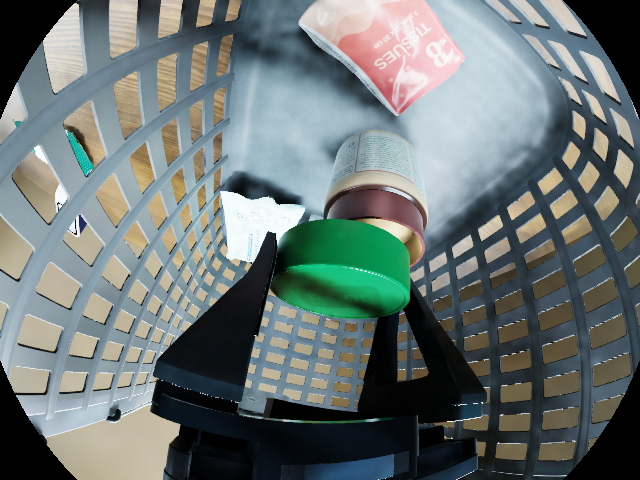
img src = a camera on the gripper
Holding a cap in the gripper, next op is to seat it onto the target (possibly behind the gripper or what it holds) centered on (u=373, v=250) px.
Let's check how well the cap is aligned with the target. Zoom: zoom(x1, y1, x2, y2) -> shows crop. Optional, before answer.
zoom(210, 130, 490, 410)
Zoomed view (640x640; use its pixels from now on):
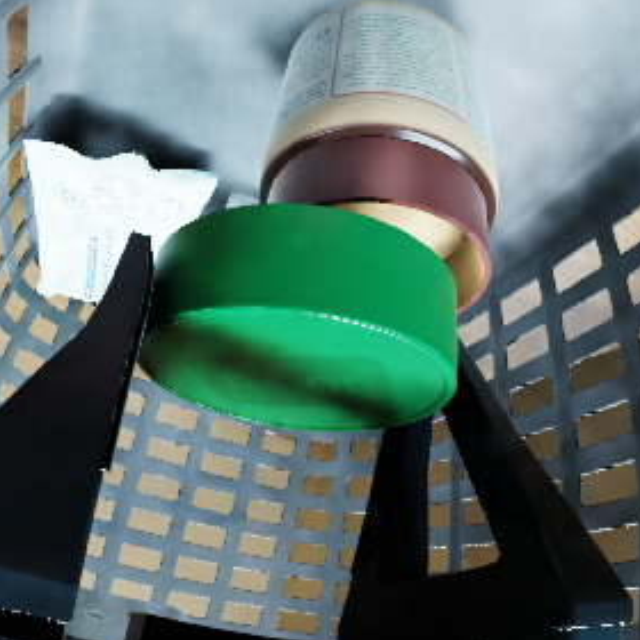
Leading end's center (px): (303, 300)
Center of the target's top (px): (372, 275)
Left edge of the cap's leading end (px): (158, 286)
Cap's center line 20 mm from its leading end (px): (292, 385)
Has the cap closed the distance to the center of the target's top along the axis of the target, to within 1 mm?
No
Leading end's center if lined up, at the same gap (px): (368, 327)
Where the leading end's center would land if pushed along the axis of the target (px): (311, 246)
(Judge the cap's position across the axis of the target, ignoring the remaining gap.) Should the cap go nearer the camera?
No
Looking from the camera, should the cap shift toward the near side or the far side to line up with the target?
Far side
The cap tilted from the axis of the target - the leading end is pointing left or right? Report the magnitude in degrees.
Left, 2 degrees
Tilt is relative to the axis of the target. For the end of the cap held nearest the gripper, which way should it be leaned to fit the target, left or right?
left
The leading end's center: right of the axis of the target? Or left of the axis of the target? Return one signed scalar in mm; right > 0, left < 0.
-16
